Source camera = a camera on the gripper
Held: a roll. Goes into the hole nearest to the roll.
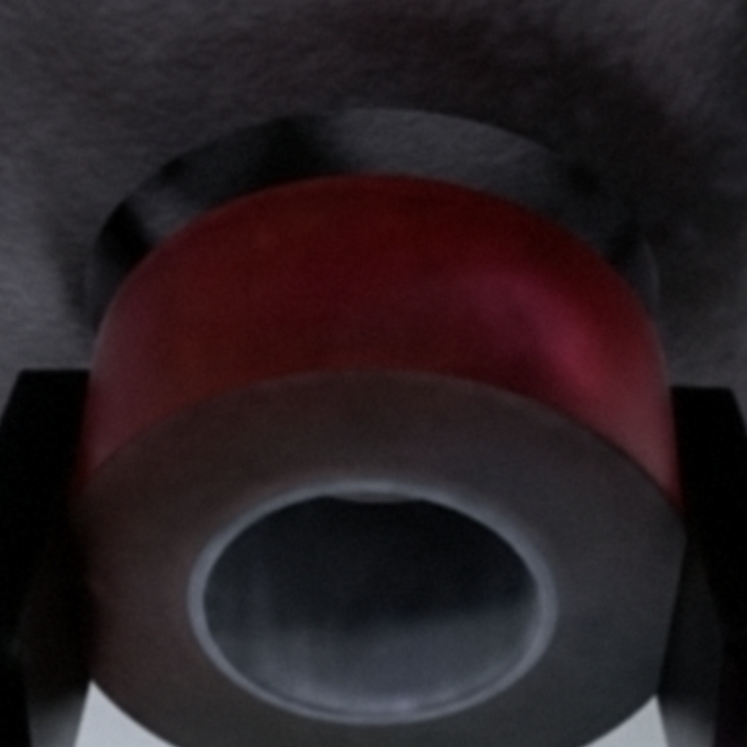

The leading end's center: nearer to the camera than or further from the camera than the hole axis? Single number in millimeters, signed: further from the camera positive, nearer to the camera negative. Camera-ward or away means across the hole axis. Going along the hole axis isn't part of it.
0.1

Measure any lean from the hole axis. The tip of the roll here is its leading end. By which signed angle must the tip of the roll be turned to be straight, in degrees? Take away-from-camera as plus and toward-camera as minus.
-10.8°

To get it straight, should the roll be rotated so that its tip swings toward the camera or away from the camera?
Toward the camera

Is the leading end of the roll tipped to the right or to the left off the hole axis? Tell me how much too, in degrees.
1.9° right

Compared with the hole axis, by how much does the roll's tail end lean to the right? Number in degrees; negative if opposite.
-1.9
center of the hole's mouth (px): (374, 311)
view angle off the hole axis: 50.6°
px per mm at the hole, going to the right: 10.5
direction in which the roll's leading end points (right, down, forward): [0.01, -0.64, 0.77]

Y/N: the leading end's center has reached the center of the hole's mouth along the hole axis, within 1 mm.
no
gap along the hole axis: 10.3 mm
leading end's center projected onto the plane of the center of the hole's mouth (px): (378, 312)
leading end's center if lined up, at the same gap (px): (375, 398)
